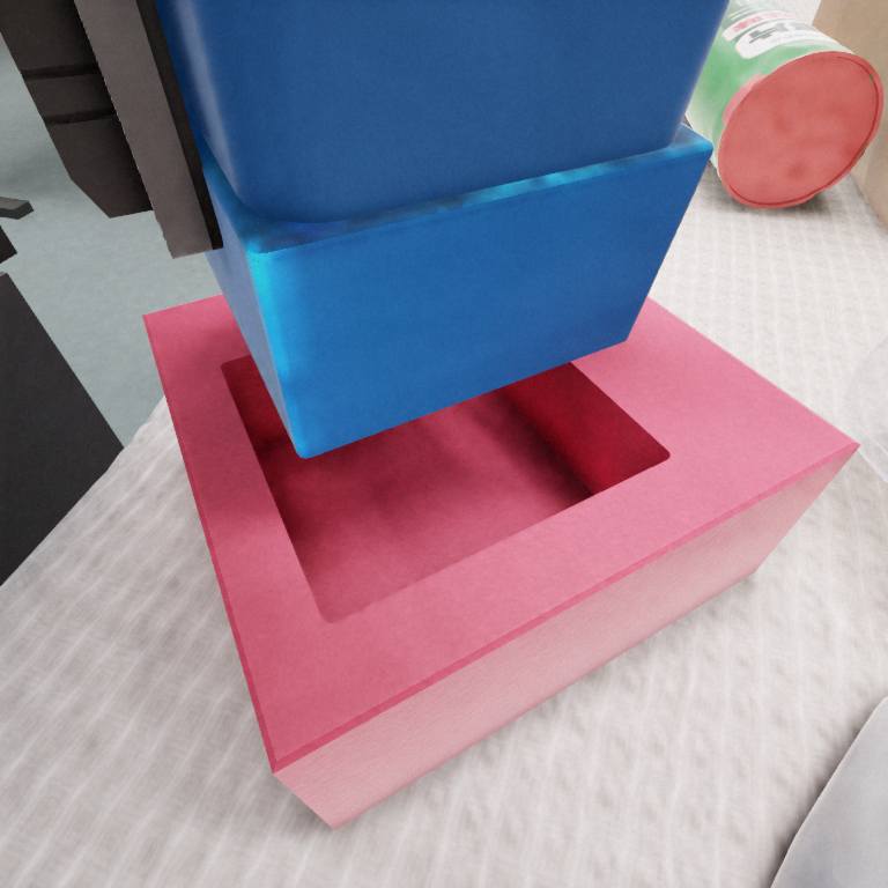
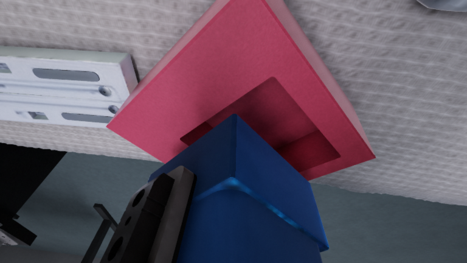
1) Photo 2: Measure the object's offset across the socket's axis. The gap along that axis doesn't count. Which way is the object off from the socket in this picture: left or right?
left
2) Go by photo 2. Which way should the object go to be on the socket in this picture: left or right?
right
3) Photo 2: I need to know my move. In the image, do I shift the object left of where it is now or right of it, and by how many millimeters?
Right of it, 14.8 mm
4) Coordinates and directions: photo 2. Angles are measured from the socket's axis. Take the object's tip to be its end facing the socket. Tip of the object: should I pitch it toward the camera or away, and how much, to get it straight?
Toward, 6°
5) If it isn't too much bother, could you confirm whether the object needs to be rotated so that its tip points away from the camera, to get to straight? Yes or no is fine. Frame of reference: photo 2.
No
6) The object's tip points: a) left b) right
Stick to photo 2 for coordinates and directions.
a
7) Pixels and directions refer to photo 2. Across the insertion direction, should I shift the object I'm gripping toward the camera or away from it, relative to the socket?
I should shift it toward the camera.
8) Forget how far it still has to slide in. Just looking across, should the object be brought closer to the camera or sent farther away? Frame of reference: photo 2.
closer
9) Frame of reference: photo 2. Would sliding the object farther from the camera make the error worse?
Yes
